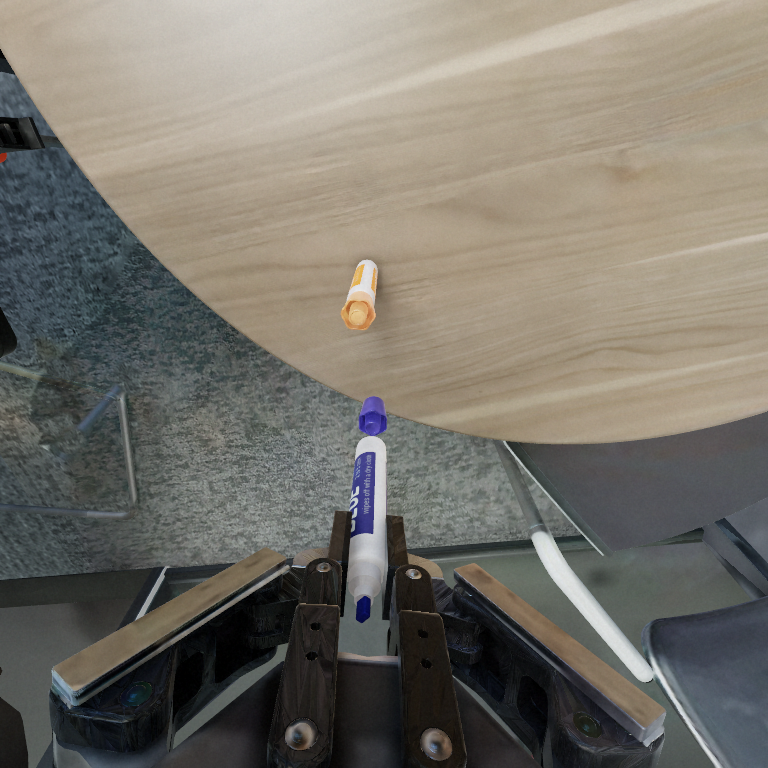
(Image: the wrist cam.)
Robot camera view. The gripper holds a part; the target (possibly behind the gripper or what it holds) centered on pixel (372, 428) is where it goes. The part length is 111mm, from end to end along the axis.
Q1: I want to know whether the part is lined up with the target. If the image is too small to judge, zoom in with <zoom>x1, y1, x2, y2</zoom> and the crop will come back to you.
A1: <zoom>310, 390, 420, 500</zoom>
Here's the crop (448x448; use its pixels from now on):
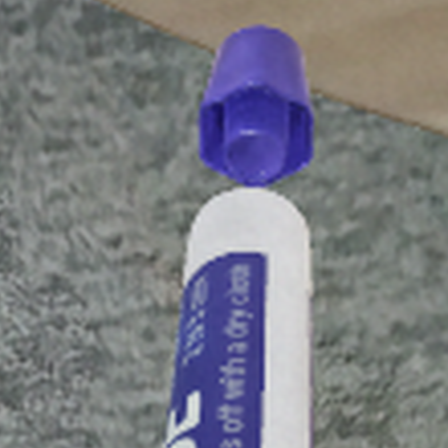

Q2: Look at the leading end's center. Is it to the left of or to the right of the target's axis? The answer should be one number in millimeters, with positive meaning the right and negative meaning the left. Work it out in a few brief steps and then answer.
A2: Leading end at (249, 239), target at (254, 157)
Gap along the axis ≈ 24.8 mm
Pushed straight on, it lands at (255, 144)
Its miss has a component of 0.2 px to the right
Scale that way ≈ 6.43 px/mm
Offset = 0.2 / 6.43 = 0.0 mm
=> 0.0

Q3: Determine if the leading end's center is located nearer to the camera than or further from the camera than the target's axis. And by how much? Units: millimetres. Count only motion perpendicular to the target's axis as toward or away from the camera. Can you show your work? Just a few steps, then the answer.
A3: Leading end at (249, 239), target at (254, 157)
Gap along the axis ≈ 24.8 mm
Pushed straight on, it lands at (255, 144)
Its miss has a component of 12.3 px nearer to the camera
Scale that way ≈ 5.41 px/mm
Offset = 12.3 / 5.41 = 2.3 mm
=> 2.3 mm nearer

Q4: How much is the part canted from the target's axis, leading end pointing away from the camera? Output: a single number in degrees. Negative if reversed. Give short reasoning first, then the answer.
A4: If it were straight, the part would be seen about 36° from end-on
It's seen about 31° from end-on
Its rear end leans 36 - 31 = 5° nearer to the camera, so its leading end points further from the camera
=> 5

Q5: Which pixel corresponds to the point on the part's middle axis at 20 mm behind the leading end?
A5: (245, 317)

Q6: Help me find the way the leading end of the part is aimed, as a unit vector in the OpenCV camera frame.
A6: [0.00, -0.37, 0.93]

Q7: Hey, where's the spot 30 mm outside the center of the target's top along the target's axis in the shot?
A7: (247, 274)

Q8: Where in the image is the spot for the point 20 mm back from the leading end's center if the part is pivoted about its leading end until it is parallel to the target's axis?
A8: (244, 329)

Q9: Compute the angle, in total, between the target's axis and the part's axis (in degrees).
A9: 5
